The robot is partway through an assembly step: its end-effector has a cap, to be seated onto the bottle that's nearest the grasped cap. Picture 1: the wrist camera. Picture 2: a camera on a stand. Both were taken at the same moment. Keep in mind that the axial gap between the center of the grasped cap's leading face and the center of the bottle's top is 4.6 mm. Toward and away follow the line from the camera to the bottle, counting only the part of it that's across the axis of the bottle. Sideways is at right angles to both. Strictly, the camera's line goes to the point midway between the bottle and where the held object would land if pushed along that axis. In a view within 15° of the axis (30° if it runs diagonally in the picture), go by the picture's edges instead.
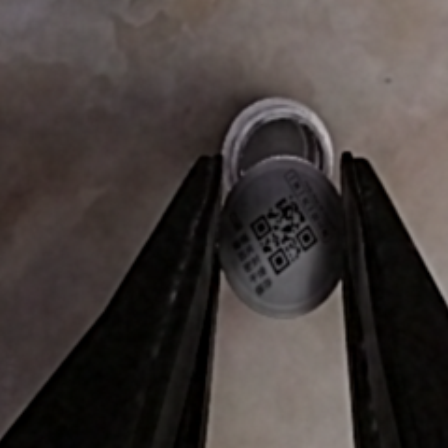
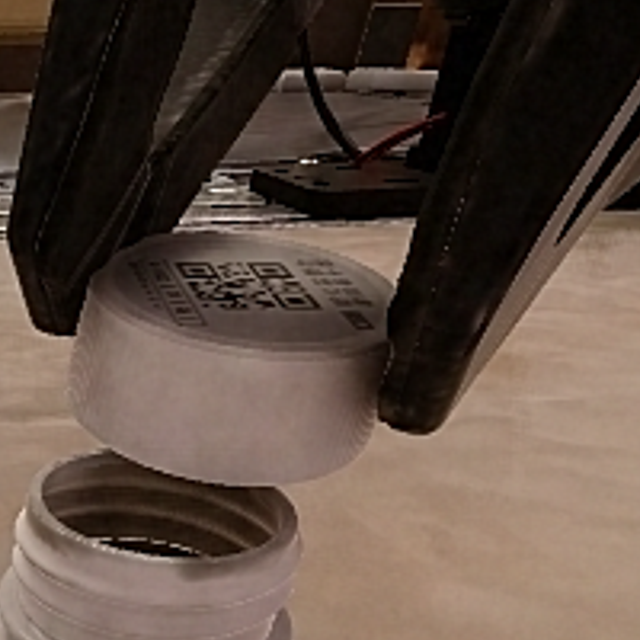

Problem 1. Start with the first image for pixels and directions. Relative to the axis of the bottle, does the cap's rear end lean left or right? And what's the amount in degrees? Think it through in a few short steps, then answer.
Leading end at (284, 226)
10 mm back along its center line: (283, 231)
If it were straight, that would be at (288, 238)
The difference has a component of 5.1 px left
At about 5.24 px/mm, that's 5.1 / 5.24 = 1.0 mm
Its rear end leans asin(1.0 / 10) = 6° that way, so its leading end points right
=> left, 6°
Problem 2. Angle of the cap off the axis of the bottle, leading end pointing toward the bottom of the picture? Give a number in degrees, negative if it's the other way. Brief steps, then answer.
Leading end at (284, 226)
10 mm back along its center line: (283, 231)
If it were straight, that would be at (288, 238)
The difference has a component of 6.9 px toward the top of the picture
At about 6.28 px/mm, that's 6.9 / 6.28 = 1.1 mm
Its rear end leans asin(1.1 / 10) = 6° that way, so its leading end points toward the bottom of the picture
=> 6
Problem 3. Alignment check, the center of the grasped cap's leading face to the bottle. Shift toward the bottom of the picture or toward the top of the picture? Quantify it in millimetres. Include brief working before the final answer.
Leading end at (284, 226), bottle at (283, 164)
Gap along the axis ≈ 4.6 mm
Pushed straight on, it lands at (282, 222)
Its miss has a component of 57.5 px toward the bottom of the picture
Scale that way ≈ 5.18 px/mm
Offset = 57.5 / 5.18 = 11.1 mm
=> up, 11.1 mm
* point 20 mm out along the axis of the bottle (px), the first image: (292, 175)
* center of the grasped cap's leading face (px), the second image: (210, 405)
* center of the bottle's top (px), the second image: (158, 497)
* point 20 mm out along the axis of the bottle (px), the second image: (201, 254)
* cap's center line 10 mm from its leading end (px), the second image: (240, 300)
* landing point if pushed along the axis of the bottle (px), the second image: (201, 452)
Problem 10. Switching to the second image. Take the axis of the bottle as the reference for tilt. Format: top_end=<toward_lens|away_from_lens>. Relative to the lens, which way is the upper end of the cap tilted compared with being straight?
top_end=toward_lens
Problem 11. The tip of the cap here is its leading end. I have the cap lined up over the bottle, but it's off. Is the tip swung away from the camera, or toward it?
Away from the camera.
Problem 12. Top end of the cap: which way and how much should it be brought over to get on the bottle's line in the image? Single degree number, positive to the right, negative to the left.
-4°
